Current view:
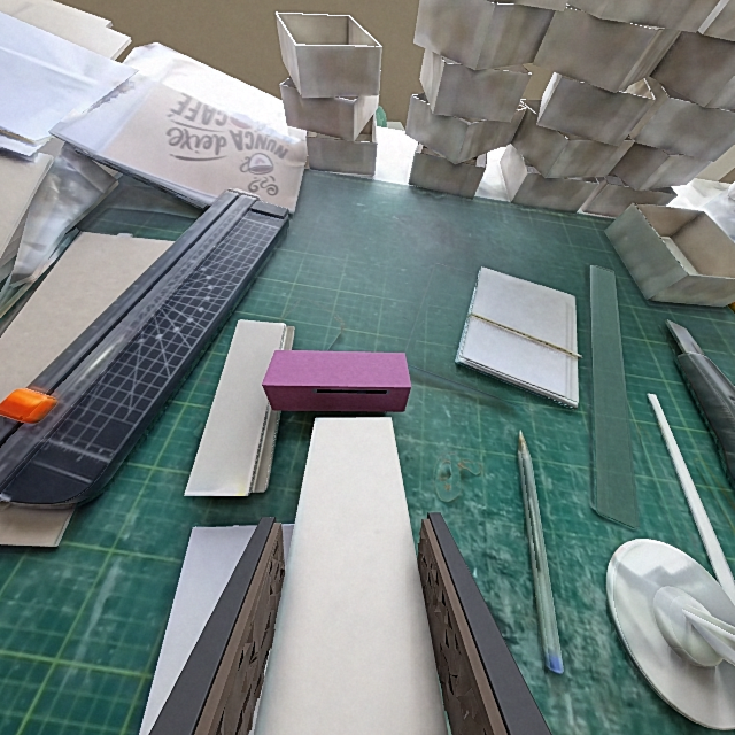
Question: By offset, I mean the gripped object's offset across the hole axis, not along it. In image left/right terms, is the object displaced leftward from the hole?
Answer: No

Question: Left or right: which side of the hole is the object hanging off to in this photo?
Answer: right

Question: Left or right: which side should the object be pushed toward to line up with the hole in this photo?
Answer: left

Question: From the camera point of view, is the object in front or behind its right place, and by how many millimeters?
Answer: Behind, 2 mm

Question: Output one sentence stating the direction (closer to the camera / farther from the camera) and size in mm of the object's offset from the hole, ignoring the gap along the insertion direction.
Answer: The object is 2 mm farther from the camera.

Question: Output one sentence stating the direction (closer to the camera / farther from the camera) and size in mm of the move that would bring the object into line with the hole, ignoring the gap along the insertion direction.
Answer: Move it 2 mm closer to the camera.

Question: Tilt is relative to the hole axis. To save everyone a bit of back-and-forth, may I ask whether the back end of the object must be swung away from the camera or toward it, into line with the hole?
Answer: Away

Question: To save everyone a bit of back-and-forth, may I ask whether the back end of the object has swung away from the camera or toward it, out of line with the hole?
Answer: Toward

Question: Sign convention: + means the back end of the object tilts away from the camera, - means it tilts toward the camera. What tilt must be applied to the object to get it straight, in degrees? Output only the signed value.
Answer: +14
